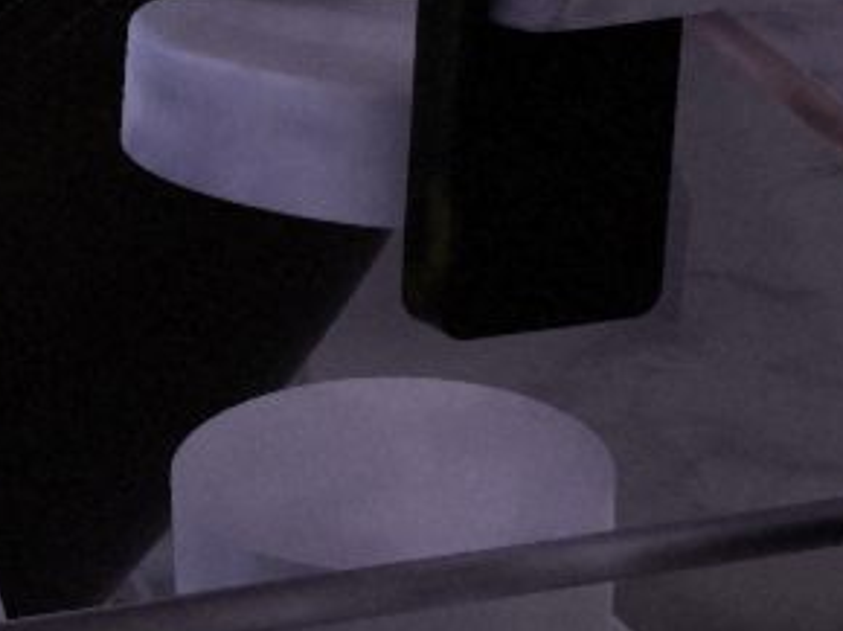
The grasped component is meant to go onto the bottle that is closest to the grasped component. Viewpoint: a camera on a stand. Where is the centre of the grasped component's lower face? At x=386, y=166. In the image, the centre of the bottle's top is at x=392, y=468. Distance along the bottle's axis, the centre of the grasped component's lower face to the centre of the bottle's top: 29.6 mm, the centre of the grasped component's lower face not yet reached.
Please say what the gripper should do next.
Tilt the grasped component's top 6.0 degrees left and 7.9 degrees toward the camera, pivoting on its lower end. Then push it straight on.
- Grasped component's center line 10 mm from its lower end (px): x=398, y=54
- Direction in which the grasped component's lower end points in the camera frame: [-0.11, 0.95, 0.29]
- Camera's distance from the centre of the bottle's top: 30.8 cm
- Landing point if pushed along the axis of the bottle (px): x=388, y=468
